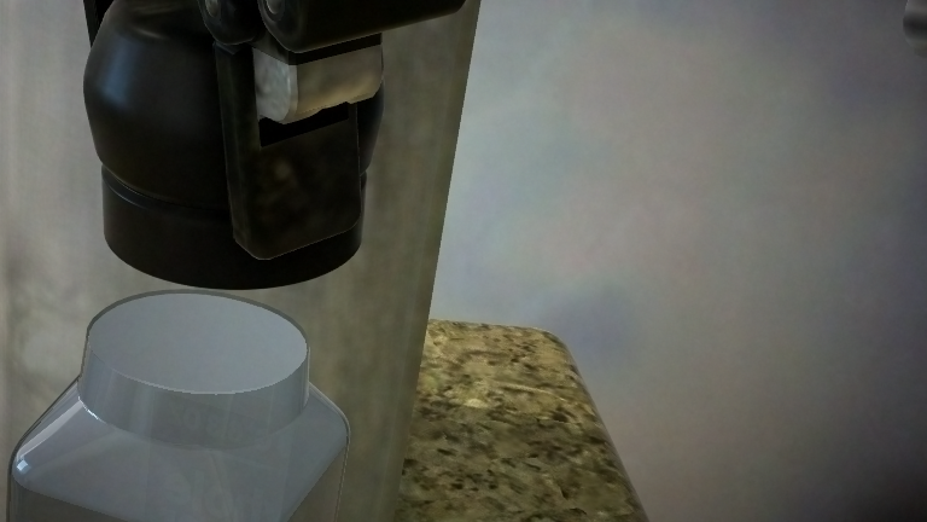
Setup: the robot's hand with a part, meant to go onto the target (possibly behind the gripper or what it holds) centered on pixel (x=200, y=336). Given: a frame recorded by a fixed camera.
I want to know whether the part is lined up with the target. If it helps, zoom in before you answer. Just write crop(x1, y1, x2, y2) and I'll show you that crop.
crop(10, 30, 500, 520)
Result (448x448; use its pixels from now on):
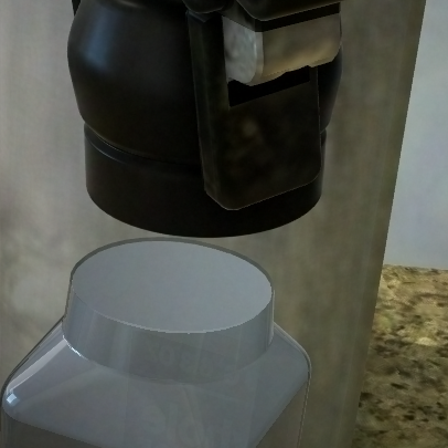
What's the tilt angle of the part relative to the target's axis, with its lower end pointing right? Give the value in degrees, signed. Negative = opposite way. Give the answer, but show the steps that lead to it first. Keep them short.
Lower end at [206, 184]
10 mm back along its center line: [207, 139]
If it were straight, that would be at [211, 138]
The difference has a component of 3.8 px left
At about 5.07 px/mm, that's 3.8 / 5.07 = 0.7 mm
Its tail end leans asin(0.7 / 10) = 4° that way, so its lower end points right
Answer: 4
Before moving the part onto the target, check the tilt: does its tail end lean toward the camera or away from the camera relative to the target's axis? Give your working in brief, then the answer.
Lower end at [206, 184]
10 mm back along its center line: [207, 139]
If it were straight, that would be at [211, 138]
The difference has a component of 1.0 px toward the camera
At about 1.76 px/mm, that's 1.0 / 1.76 = 0.6 mm
Its tail end leans asin(0.6 / 10) = 3° that way, so its lower end points away from the camera
Answer: toward
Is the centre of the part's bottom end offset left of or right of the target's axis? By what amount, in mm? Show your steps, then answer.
Lower end at [206, 184], target at [174, 280]
Gap along the axis ≈ 22.2 mm
Pushed straight on, it lands at [196, 281]
Its miss has a component of 21.7 px right
Scale that way ≈ 4.84 px/mm
Offset = 21.7 / 4.84 = 4.5 mm
Answer: right, 4.5 mm
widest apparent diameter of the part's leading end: 237 px
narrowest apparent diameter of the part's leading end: 101 px
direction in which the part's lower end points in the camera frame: [-0.10, 0.89, 0.44]
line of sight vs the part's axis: 64 deg
